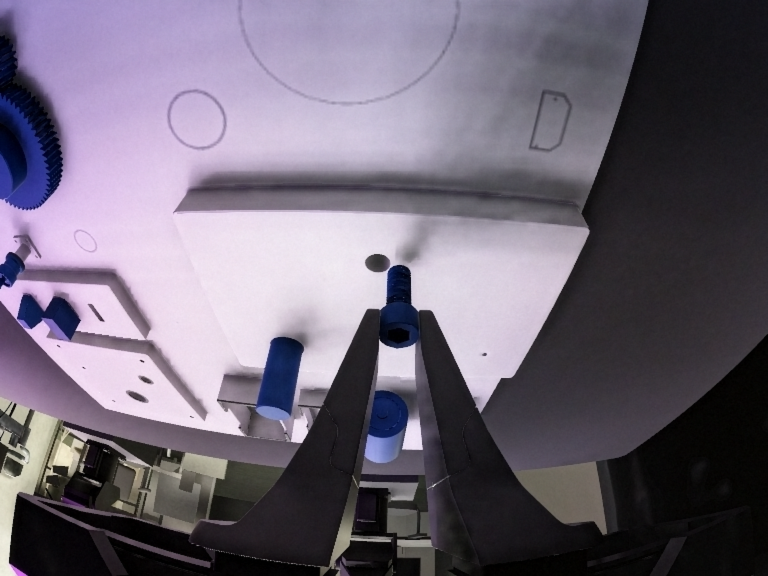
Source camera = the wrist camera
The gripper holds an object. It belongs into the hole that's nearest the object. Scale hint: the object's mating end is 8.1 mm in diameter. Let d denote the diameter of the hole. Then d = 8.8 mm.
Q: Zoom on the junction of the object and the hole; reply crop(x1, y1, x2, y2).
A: crop(370, 250, 500, 380)
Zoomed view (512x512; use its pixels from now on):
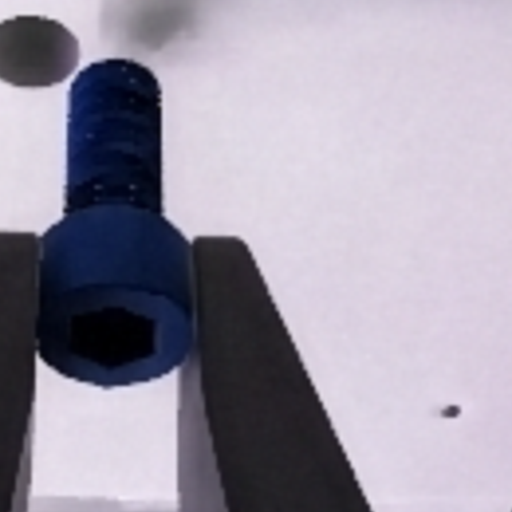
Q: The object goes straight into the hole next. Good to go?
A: Not yet. Tilt the object's rear end 4 degrees further from the camera, pivoting on its leading end. Move the object 7.6 mm to the left and 0.7 mm further from the camera. Then slide it straight in.
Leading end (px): [114, 89]
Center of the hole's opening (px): [31, 53]
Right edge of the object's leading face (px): [161, 91]
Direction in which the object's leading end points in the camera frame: [0.03, -0.69, 0.73]
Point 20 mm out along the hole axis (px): [20, 223]
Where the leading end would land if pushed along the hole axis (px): [114, 51]
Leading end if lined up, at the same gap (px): [28, 91]
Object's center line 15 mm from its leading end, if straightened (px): [113, 220]
